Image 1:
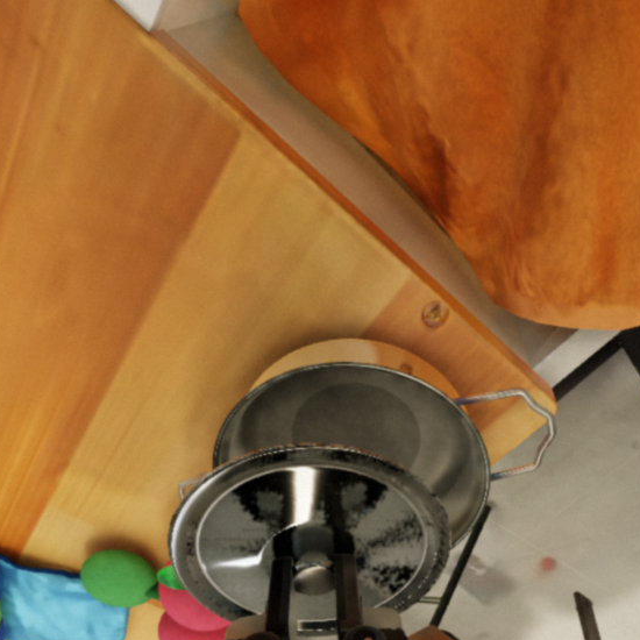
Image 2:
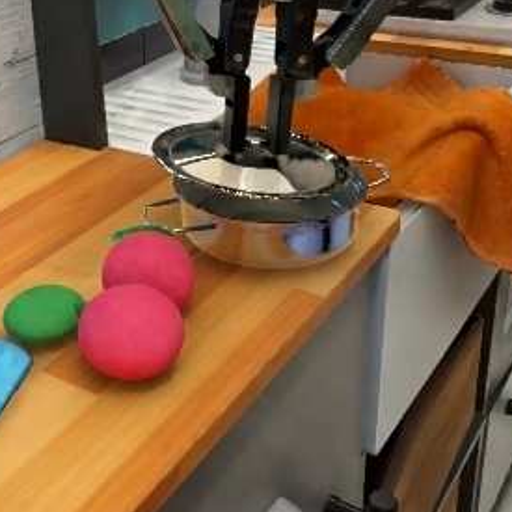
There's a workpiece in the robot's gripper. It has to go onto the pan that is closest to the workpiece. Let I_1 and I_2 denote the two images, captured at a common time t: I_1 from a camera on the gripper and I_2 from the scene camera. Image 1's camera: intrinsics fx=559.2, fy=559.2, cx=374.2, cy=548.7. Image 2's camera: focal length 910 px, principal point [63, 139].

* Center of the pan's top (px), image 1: [351, 489]
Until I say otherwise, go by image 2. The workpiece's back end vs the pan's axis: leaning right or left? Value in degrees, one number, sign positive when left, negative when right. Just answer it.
-7
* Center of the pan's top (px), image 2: [268, 180]
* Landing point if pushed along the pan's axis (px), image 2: [249, 193]
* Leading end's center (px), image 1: [313, 552]
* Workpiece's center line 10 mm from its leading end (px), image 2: [252, 142]
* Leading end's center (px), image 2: [250, 161]
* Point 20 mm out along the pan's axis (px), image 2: [269, 144]
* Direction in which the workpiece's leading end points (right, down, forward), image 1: [-0.09, -0.73, 0.68]
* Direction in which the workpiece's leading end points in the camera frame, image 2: [-0.06, 0.93, 0.36]
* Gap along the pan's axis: 18 mm
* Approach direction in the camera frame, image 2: [0.07, 0.93, 0.36]
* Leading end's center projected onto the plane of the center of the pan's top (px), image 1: [318, 518]
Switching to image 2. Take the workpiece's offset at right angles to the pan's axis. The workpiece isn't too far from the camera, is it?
No, it isn't.
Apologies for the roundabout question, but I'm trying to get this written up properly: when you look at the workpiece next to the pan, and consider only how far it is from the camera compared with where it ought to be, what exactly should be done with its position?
Move it farther from the camera
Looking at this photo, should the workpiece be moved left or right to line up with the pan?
It should be moved right.
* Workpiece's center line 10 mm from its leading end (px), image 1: [314, 573]
